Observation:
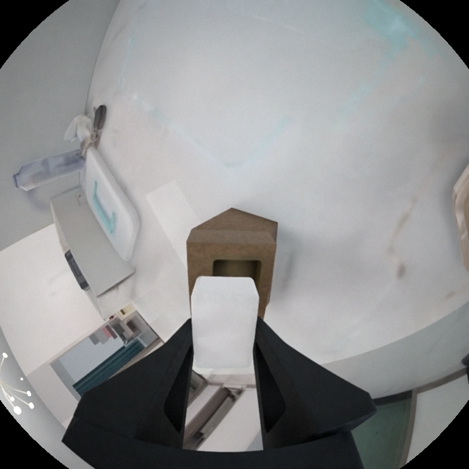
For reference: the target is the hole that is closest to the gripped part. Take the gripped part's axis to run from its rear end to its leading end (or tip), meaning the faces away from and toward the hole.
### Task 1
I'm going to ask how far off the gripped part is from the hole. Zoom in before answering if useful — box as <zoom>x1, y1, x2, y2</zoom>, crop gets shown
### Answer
<zoom>160, 240, 310, 390</zoom>
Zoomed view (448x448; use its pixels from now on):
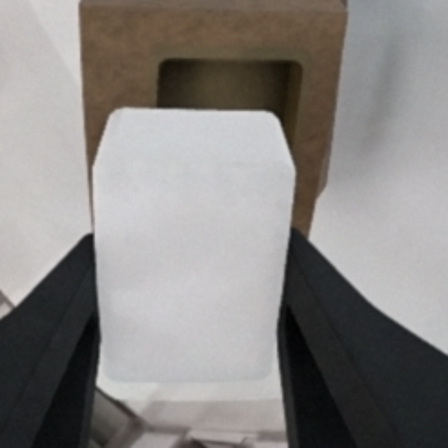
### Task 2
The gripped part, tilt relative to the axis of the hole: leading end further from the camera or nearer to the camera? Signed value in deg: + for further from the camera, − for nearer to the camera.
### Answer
9
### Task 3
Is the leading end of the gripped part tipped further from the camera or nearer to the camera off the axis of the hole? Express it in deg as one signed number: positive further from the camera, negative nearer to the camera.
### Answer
9
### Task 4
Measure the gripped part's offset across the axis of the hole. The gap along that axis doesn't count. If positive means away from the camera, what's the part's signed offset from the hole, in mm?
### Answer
-5.9 mm
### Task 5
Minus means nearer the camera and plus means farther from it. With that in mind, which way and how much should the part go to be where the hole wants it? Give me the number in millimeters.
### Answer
+5.9 mm
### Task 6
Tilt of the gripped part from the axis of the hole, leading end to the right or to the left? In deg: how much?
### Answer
1° right
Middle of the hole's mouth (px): [222, 155]
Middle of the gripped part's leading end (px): [188, 223]
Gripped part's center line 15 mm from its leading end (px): [188, 267]
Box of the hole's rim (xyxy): [152, 57, 304, 231]
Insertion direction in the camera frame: [-0.07, -0.34, 0.94]
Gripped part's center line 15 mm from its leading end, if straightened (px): [190, 276]
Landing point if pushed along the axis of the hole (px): [185, 139]
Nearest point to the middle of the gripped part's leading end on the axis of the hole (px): [232, 239]
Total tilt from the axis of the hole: 9°
